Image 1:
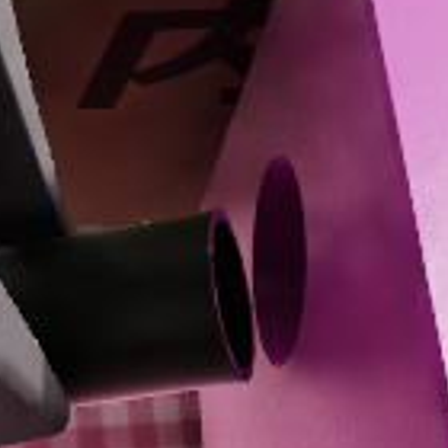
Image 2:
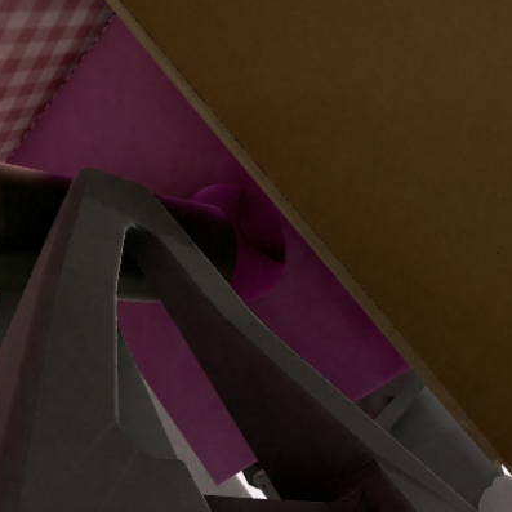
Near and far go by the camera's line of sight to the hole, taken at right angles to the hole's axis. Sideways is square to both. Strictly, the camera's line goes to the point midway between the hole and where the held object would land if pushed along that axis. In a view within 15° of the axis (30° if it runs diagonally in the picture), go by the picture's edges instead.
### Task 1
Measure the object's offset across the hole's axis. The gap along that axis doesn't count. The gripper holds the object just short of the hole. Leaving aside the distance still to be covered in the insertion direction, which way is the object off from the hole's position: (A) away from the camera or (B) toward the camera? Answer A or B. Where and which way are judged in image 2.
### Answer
A

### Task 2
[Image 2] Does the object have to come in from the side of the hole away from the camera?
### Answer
Yes

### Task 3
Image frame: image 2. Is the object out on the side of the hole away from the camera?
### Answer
Yes

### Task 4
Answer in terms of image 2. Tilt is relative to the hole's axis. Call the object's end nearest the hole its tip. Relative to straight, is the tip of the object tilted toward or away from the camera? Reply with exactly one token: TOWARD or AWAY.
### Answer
TOWARD

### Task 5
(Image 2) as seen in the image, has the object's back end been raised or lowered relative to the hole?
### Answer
it's been raised.

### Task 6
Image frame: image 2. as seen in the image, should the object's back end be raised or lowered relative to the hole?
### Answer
it should be lowered.

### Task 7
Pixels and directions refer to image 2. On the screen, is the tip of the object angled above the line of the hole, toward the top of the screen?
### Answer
No
